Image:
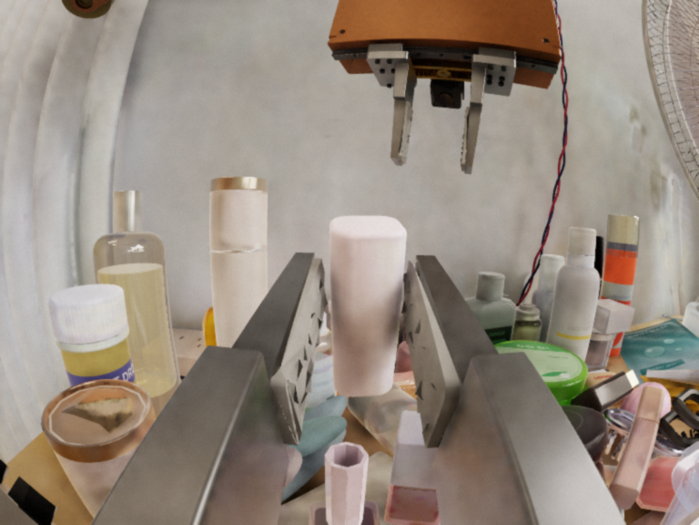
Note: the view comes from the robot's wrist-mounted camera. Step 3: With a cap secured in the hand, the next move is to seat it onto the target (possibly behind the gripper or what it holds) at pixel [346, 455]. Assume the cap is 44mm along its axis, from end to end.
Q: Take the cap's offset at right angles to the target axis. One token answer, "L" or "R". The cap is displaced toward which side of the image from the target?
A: R

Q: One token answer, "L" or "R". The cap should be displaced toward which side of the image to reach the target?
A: L

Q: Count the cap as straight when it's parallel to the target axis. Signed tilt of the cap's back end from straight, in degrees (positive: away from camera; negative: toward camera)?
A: -13.9°

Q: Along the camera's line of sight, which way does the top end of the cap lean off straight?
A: Toward the camera
